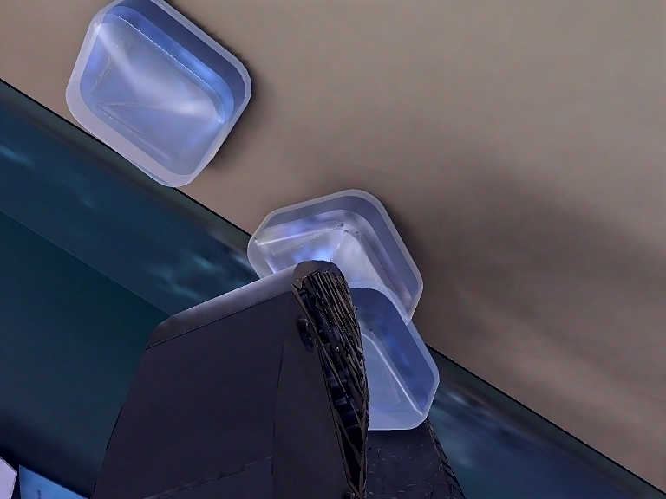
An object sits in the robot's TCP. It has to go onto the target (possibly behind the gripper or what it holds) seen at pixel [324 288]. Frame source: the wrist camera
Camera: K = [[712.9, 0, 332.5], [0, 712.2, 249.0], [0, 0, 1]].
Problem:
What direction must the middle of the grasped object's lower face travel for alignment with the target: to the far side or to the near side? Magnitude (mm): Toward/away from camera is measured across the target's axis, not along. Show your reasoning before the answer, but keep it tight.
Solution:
Leading end at [356, 337], target at [324, 288]
Gap along the axis ≈ 5.9 mm
Pushed straight on, it lands at [364, 320]
Its miss has a component of 10.1 px to the far side
Scale that way ≈ 2.7 px/mm
Offset = 10.1 / 2.7 = 3.7 mm
=> near side, 3.7 mm
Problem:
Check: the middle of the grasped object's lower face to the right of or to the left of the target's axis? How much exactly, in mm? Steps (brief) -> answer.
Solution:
Leading end at [356, 337], target at [324, 288]
Gap along the axis ≈ 5.9 mm
Pushed straight on, it lands at [364, 320]
Its miss has a component of 50.0 px right
Scale that way ≈ 4.1 px/mm
Offset = 50.0 / 4.1 = 12.2 mm
=> right, 12.2 mm
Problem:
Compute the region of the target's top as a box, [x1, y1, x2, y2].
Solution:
[234, 217, 417, 346]
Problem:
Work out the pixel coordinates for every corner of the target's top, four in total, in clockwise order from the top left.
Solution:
[234, 246], [350, 217], [417, 331], [303, 346]
